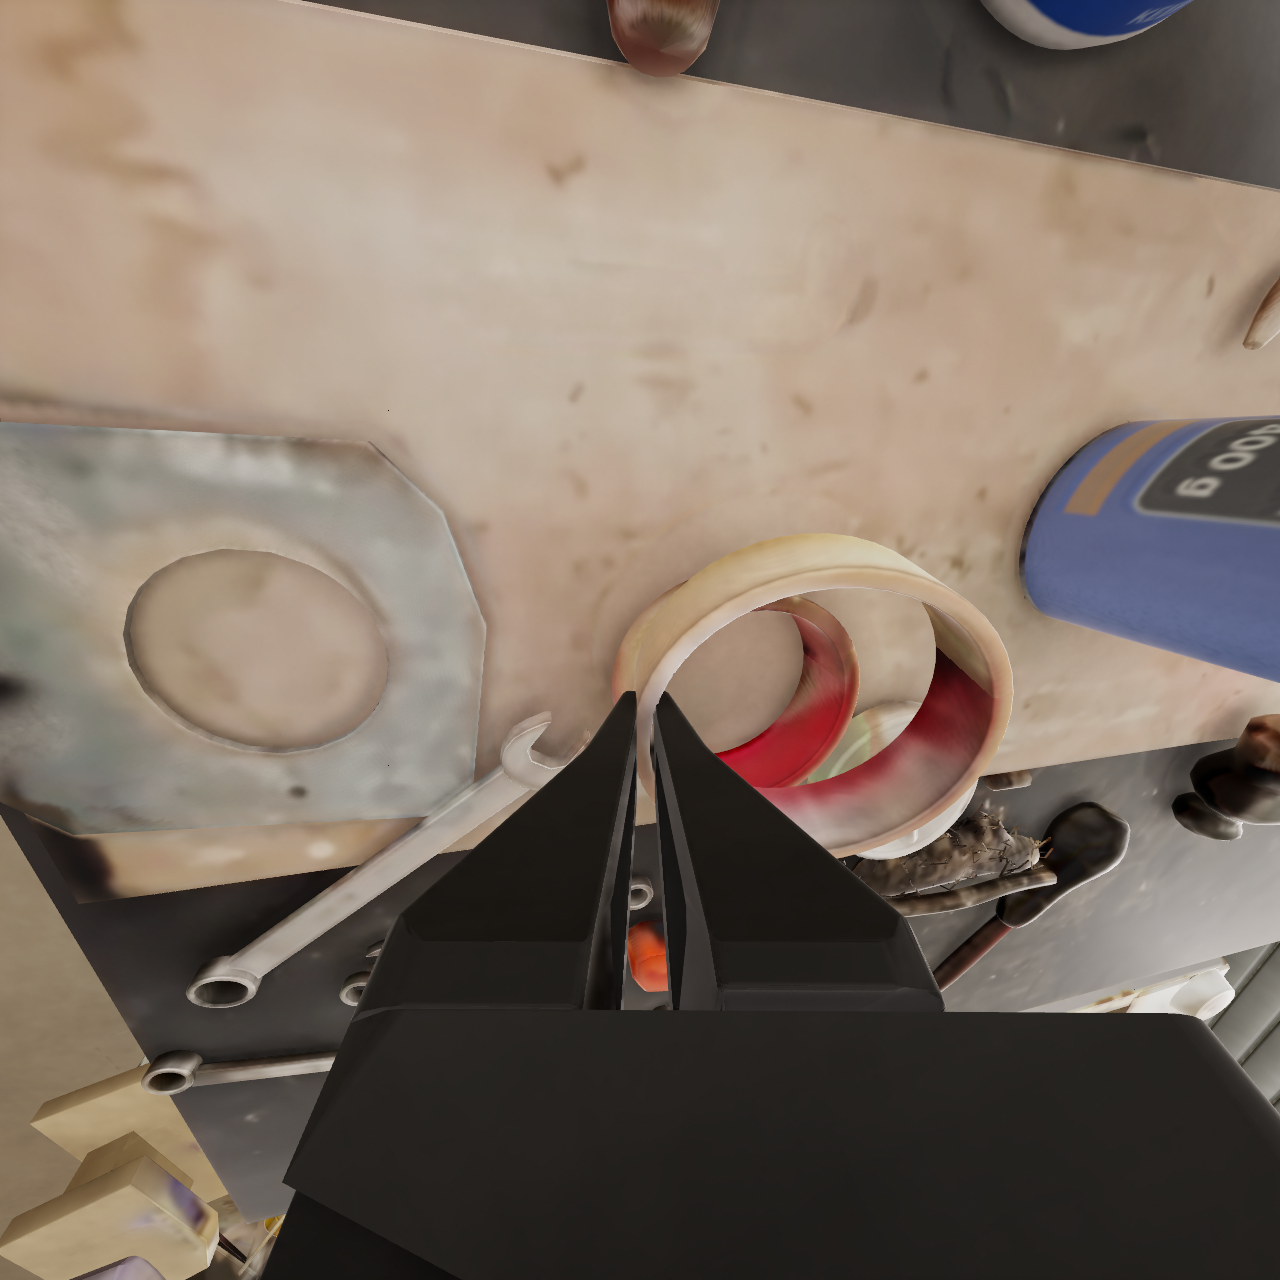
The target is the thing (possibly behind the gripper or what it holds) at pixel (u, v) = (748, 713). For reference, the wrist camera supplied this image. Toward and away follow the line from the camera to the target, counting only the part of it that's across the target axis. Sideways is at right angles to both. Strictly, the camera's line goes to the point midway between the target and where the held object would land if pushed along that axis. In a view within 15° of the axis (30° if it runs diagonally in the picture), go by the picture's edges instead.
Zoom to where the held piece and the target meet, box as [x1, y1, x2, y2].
[530, 340, 1100, 910]
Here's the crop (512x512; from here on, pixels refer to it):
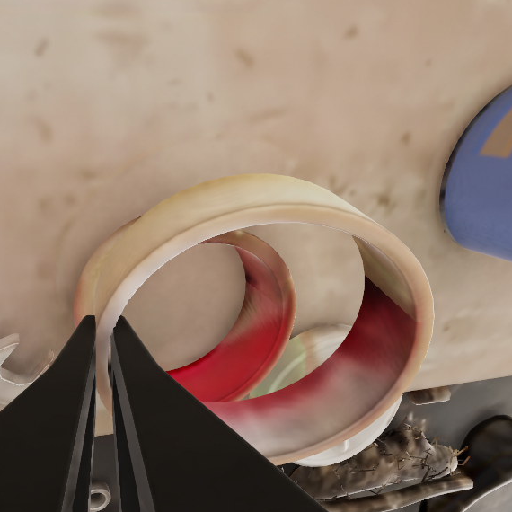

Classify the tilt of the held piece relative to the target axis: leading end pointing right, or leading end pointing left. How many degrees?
Right, 13.7 deg

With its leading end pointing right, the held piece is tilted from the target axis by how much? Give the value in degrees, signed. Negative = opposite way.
13.7

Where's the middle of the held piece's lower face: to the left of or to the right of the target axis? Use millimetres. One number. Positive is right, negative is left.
14.0

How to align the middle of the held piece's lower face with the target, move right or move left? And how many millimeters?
Left, 14.0 mm

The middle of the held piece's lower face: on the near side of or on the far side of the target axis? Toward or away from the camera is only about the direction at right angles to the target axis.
Near side

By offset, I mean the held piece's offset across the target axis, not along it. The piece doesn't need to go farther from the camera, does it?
Yes, it does.
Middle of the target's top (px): [196, 335]
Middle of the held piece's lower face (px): [233, 310]
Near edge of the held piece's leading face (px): [147, 210]
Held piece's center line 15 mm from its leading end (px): [247, 341]
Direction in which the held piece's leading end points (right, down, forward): [0.01, -0.48, 0.88]
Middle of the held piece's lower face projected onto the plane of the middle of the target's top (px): [208, 288]
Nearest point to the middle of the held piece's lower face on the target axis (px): [218, 361]
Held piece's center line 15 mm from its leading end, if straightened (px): [261, 336]
